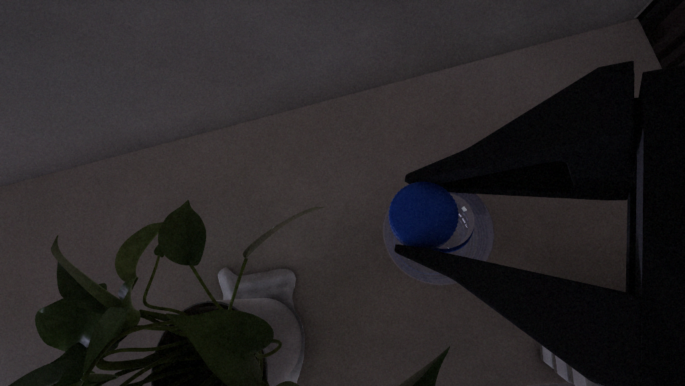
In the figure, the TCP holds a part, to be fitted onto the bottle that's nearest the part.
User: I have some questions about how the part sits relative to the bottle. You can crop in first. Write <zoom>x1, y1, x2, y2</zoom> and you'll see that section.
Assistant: <zoom>320, 160, 480, 320</zoom>
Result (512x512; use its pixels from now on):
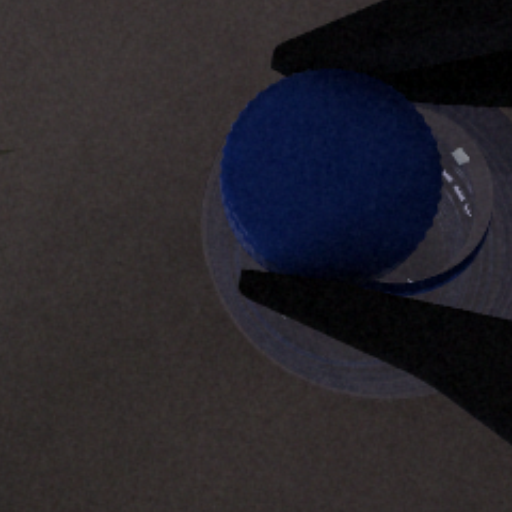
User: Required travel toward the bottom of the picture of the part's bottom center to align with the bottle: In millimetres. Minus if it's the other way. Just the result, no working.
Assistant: +1
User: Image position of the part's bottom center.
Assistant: x=325, y=184
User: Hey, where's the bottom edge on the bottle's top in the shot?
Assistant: x=405, y=281
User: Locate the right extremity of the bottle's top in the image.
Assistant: x=493, y=188
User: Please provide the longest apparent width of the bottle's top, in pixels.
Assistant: 186 px
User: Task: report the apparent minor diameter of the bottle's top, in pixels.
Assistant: 173 px
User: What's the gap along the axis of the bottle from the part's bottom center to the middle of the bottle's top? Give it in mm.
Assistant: Unclear when looking along the axis: about 2 to 17 mm. A side view would settle it.
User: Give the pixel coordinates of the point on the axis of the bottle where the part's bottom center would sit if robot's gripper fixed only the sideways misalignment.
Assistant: x=402, y=186
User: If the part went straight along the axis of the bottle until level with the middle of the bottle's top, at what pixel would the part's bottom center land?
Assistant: x=324, y=188
